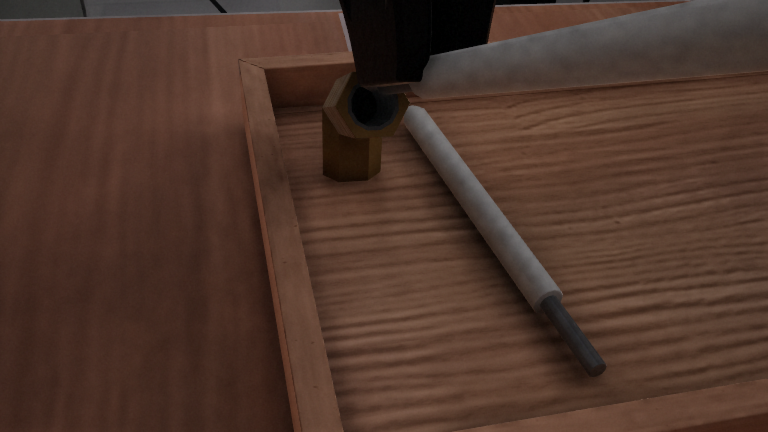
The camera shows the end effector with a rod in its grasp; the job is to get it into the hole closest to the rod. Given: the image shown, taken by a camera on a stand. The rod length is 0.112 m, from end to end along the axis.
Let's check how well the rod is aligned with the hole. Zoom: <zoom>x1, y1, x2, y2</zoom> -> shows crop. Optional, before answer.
<zoom>330, 0, 460, 130</zoom>
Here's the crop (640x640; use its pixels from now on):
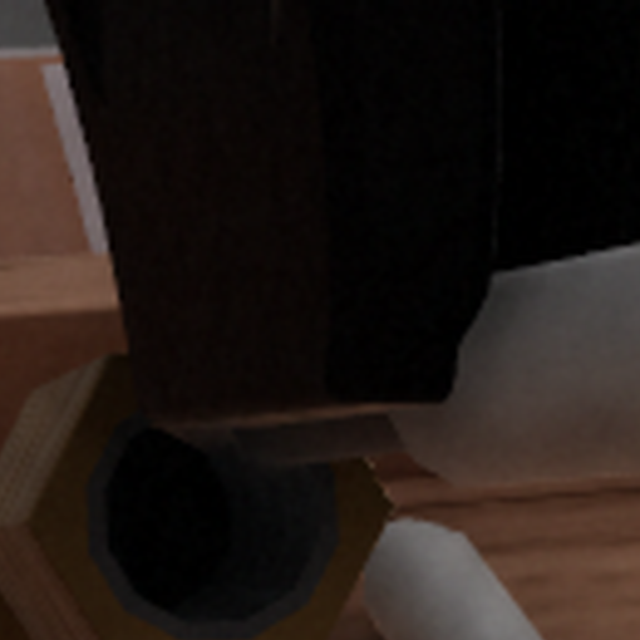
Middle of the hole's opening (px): [212, 514]
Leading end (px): [275, 414]
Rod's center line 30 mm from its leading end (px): [562, 372]
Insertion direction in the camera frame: [-0.15, -0.13, 0.98]
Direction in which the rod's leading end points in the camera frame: [-0.36, -0.11, 0.93]
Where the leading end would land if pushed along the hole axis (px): [265, 416]
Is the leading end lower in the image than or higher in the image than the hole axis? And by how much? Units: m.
Higher, 0.004 m
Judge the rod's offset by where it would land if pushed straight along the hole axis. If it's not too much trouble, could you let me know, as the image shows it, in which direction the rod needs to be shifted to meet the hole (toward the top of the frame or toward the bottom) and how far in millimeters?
Toward the bottom of the frame, 4 mm
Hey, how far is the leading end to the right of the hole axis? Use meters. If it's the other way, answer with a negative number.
0.002
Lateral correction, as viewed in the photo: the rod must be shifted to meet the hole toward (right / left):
Left
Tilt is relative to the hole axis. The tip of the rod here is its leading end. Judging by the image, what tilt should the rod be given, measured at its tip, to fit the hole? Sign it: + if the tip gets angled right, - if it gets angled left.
12°
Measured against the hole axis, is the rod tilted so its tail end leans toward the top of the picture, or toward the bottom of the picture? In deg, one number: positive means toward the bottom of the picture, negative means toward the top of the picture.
-1
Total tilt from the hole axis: 12°
